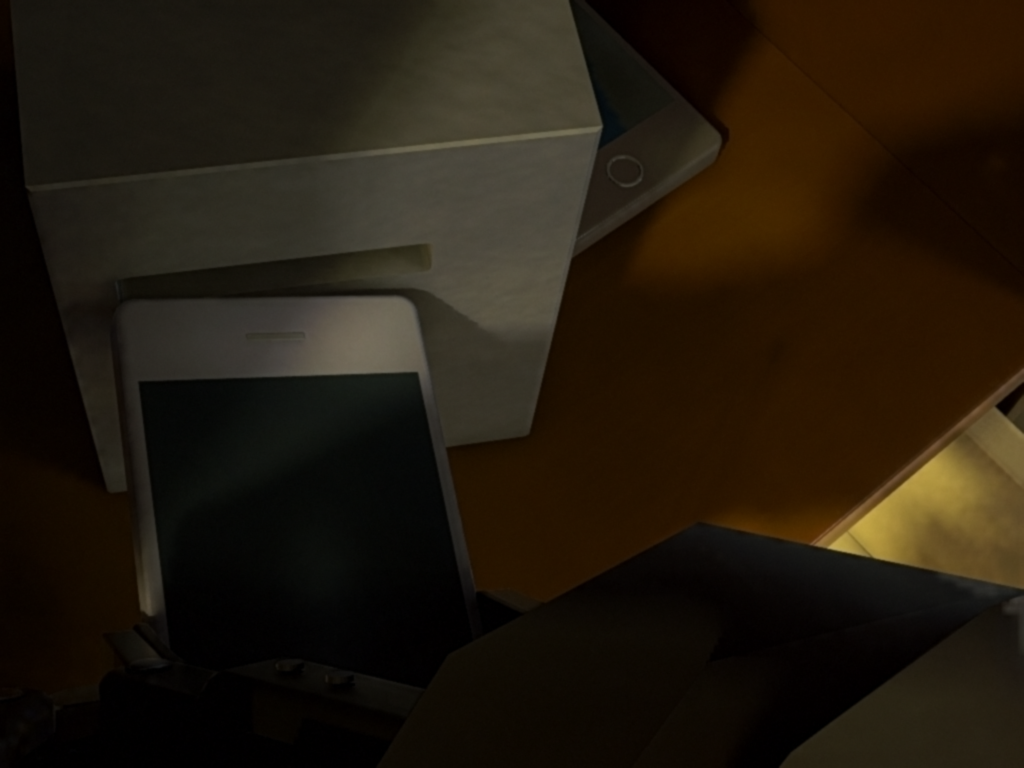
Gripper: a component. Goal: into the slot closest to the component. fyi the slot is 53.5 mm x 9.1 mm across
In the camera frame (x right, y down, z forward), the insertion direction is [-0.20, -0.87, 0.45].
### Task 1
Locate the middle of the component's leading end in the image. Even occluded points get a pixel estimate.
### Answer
(265, 305)
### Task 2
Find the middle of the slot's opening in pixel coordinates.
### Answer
(277, 274)
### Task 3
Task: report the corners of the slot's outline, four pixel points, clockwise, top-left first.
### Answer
(114, 279), (433, 242), (430, 270), (120, 307)
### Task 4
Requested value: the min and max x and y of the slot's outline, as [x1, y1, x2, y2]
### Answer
[114, 242, 433, 307]
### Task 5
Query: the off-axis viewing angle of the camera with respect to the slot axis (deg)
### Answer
58°
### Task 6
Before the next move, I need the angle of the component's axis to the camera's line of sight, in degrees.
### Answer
59°
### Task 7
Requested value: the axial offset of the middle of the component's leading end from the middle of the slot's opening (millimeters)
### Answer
3 mm
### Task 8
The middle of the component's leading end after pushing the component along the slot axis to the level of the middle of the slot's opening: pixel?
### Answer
(263, 287)
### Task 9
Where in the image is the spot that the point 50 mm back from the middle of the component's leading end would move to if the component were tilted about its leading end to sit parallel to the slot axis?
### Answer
(307, 575)
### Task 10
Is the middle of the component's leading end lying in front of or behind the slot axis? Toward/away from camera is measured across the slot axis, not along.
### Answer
behind
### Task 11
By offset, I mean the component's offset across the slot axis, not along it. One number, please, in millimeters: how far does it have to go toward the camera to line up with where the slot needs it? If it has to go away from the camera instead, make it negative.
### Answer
+4 mm
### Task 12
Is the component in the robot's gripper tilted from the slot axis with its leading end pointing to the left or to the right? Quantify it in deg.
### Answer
left, 1°
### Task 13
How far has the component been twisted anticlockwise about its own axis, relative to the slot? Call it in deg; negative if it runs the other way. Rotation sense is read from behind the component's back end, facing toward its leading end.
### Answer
-13
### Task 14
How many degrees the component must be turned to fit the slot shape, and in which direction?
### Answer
13° counterclockwise
